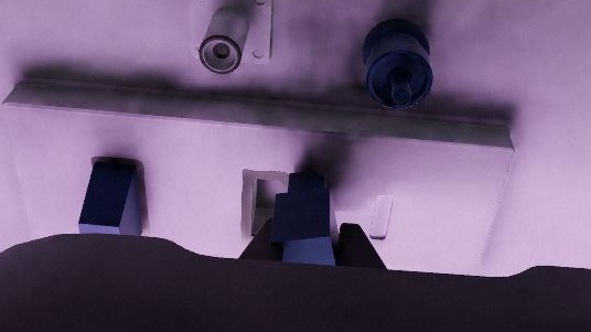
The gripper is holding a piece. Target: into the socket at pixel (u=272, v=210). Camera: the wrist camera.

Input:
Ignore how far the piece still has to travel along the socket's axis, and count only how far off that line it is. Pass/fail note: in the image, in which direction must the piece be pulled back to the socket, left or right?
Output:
Left
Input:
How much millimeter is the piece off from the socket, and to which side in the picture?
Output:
9.4 mm to the right
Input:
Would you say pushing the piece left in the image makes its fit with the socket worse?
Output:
No
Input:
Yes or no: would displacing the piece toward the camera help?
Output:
No
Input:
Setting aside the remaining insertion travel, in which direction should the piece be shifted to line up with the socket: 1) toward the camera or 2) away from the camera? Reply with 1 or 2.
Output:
2
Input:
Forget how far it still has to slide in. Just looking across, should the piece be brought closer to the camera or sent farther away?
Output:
farther away
